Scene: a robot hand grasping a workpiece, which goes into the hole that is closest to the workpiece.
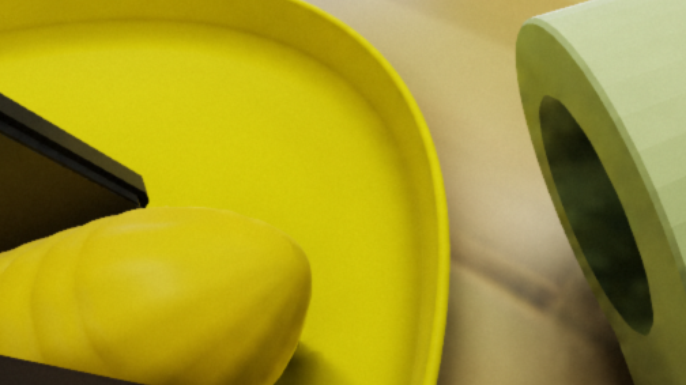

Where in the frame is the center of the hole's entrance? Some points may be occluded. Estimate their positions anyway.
(588, 214)

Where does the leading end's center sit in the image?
(298, 254)

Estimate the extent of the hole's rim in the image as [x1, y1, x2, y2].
[539, 96, 653, 334]

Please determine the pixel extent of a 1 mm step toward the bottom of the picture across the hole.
6.4

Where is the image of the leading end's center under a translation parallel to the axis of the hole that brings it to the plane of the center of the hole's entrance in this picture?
(545, 158)

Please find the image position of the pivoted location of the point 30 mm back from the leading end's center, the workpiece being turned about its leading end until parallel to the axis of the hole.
(77, 339)

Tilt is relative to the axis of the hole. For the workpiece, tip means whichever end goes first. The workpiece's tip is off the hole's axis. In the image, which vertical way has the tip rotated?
Up

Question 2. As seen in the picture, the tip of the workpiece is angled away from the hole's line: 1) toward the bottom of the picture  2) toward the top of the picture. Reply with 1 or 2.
2

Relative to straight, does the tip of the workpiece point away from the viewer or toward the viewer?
toward

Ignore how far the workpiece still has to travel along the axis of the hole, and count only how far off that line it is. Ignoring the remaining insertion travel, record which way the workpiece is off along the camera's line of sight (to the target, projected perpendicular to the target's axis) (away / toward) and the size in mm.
Away, 17.7 mm

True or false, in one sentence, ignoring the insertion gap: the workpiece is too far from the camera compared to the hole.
True, it is too far from the camera.

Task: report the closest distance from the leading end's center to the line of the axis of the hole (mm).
21.3 mm
